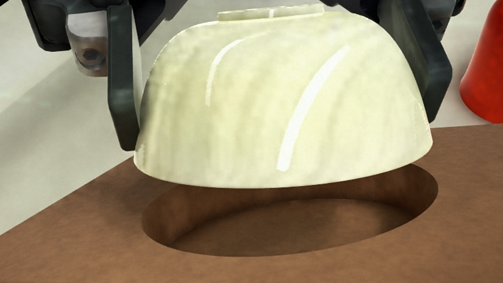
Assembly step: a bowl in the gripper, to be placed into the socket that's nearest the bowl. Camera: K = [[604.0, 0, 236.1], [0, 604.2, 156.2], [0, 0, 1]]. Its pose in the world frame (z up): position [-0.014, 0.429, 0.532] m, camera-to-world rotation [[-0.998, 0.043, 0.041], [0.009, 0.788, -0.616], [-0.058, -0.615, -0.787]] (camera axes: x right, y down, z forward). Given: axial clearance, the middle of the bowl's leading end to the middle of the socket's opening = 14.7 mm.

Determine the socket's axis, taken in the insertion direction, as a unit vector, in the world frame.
[-0.10, 0.60, -0.80]
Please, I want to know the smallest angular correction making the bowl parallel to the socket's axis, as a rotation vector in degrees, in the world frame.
[-1, 3, 2]
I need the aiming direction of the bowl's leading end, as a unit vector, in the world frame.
[-0.04, 0.61, -0.79]
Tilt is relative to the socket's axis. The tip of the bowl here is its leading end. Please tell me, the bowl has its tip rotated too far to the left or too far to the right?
Too far to the left.
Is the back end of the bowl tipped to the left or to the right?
right
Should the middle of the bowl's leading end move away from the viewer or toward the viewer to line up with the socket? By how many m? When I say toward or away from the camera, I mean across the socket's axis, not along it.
0.000 m
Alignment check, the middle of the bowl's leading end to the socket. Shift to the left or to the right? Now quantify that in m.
0.000 m
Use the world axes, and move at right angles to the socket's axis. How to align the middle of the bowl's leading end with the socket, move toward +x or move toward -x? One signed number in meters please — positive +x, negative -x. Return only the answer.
0.000
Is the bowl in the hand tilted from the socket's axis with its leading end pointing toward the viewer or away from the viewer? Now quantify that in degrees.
Toward, 0.8°
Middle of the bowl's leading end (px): (279, 146)
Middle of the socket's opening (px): (284, 194)
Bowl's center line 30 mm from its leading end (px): (271, 38)
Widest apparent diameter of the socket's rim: 299 px
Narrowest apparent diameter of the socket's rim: 98 px
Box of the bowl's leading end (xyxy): [135, 117, 432, 190]
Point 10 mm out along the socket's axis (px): (280, 161)
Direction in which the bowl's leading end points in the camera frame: [0.09, 0.97, 0.25]
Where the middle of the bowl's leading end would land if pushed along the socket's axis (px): (286, 194)
